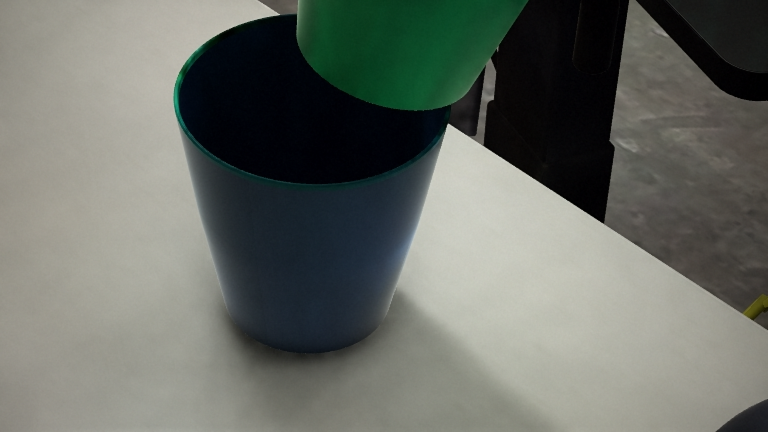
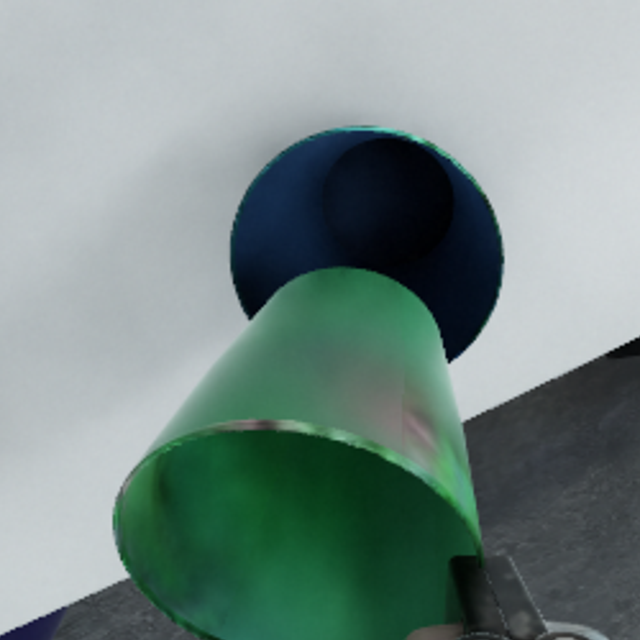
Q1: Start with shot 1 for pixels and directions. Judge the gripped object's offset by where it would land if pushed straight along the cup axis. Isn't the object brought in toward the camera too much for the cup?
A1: No
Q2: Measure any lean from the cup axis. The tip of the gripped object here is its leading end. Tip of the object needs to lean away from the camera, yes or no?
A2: Yes
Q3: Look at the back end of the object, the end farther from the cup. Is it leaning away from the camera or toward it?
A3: Away
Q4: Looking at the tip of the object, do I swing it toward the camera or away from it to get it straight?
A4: Away
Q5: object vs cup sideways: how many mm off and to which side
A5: 20.2 mm, right
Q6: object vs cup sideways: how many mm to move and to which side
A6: 20.2 mm, left
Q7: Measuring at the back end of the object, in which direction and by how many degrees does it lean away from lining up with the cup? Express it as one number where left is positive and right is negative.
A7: -12°
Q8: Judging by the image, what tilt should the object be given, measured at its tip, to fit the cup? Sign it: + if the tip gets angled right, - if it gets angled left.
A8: 12°
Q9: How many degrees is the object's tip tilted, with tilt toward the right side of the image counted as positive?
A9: -12°
